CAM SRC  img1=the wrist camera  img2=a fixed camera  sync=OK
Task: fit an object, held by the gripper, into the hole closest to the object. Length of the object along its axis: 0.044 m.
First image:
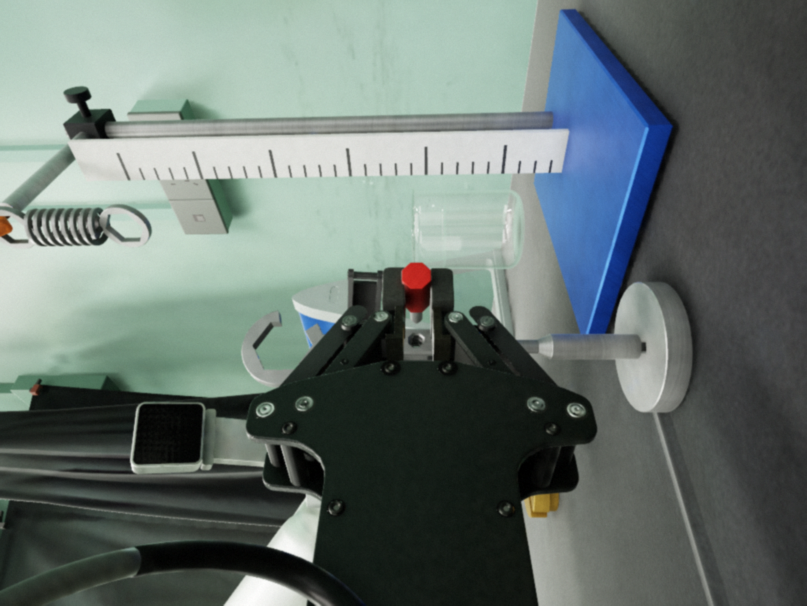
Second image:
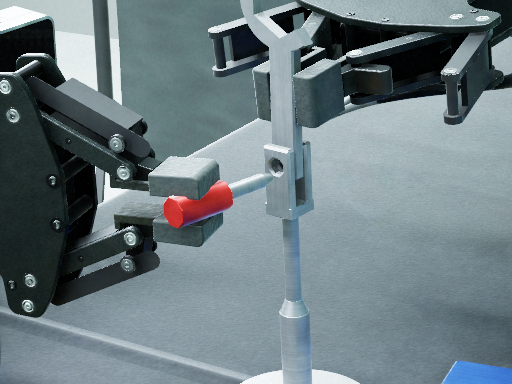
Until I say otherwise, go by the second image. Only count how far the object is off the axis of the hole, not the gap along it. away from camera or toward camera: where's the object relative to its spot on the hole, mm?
toward camera, 4.3 mm
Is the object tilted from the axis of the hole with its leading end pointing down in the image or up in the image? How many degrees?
Down, 3.4°
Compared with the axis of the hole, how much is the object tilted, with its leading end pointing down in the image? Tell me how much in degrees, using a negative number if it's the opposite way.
3.4
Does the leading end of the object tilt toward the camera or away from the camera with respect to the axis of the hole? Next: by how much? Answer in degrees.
Toward, 5.0°
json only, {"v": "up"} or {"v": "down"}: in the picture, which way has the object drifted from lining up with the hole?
{"v": "down"}
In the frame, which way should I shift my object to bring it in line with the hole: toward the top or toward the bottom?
top
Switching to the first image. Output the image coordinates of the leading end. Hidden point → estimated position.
(416, 320)
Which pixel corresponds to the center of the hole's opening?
(416, 340)
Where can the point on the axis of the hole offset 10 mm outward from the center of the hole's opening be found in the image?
(416, 330)
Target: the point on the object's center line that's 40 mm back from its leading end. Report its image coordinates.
(416, 279)
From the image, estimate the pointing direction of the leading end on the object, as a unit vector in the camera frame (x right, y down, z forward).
[0.02, 0.39, 0.92]
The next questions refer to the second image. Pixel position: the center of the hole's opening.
(276, 167)
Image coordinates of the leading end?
(270, 177)
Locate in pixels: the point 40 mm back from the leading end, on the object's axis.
(181, 209)
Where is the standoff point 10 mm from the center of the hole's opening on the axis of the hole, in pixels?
(257, 175)
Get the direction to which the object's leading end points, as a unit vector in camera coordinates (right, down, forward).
[0.73, -0.27, 0.62]
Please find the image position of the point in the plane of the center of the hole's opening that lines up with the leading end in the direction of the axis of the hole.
(286, 169)
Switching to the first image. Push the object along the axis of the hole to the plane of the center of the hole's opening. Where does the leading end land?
(416, 329)
